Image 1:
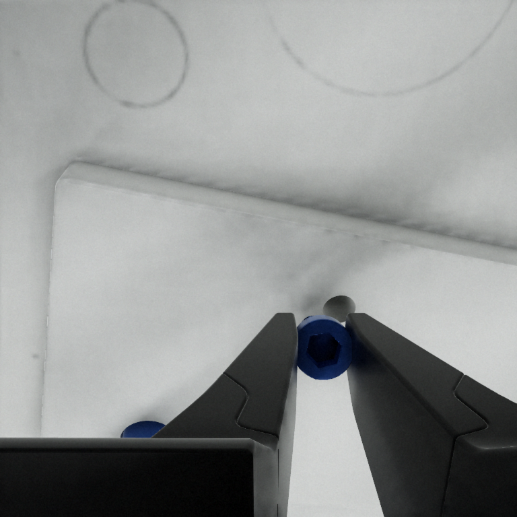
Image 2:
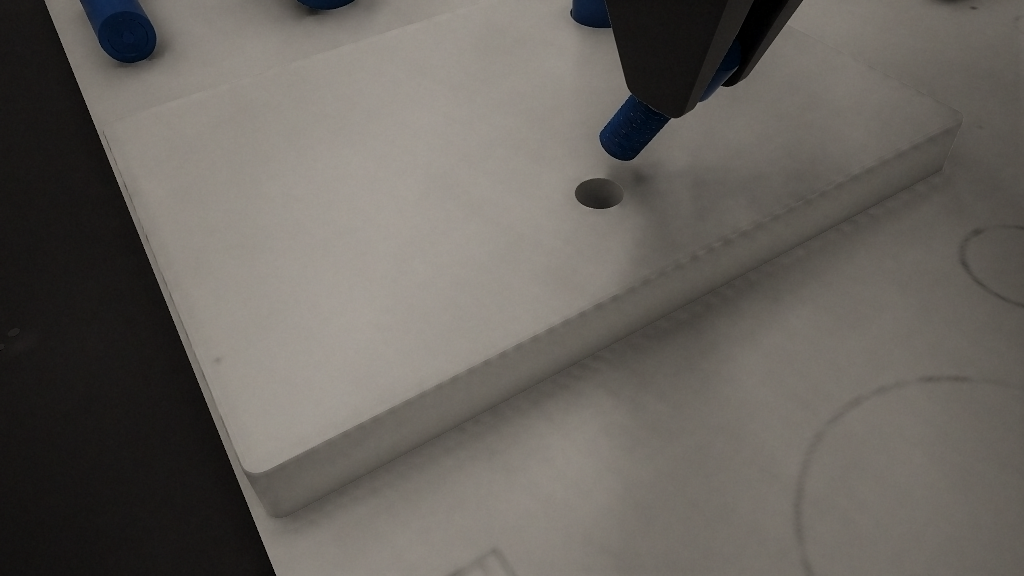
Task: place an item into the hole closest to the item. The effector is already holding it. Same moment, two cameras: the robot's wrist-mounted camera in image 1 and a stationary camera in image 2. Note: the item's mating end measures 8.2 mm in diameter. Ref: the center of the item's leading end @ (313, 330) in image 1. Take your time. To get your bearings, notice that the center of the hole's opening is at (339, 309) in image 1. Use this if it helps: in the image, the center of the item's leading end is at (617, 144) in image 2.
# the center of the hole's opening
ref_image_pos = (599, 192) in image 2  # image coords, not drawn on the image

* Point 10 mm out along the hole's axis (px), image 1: (348, 332)
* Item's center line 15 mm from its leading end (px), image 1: (318, 339)
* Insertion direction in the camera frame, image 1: [-0.09, -0.49, 0.87]
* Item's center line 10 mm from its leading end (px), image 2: (646, 111)
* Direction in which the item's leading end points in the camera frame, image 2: [-0.39, 0.43, 0.81]
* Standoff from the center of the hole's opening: 5.5 mm
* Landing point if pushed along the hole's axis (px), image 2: (616, 168)
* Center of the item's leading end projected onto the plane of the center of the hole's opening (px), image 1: (310, 318)
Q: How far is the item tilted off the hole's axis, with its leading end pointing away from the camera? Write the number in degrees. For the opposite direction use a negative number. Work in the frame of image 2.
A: 13
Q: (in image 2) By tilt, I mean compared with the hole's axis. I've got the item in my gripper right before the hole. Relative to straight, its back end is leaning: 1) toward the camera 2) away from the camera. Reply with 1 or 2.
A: 1
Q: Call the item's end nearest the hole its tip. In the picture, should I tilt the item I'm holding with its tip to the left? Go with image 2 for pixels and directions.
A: No
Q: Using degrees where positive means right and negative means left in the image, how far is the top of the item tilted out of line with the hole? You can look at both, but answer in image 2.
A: 28°
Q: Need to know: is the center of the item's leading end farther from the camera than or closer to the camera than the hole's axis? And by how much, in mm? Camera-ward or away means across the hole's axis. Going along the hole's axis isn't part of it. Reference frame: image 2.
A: 7.7 mm farther
